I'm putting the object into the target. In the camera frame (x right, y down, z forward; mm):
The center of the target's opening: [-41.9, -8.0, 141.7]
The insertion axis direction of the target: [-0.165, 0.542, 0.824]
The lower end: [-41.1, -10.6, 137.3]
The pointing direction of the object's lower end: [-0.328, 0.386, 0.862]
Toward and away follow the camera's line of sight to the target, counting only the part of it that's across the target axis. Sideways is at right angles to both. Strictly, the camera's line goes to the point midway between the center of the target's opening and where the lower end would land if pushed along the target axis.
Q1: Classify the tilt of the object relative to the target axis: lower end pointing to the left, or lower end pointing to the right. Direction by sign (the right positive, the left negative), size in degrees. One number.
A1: -7.2

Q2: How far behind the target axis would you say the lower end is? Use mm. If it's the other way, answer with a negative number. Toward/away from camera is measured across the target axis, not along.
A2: 0

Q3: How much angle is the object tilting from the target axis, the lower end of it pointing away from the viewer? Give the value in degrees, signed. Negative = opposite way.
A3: 11.1
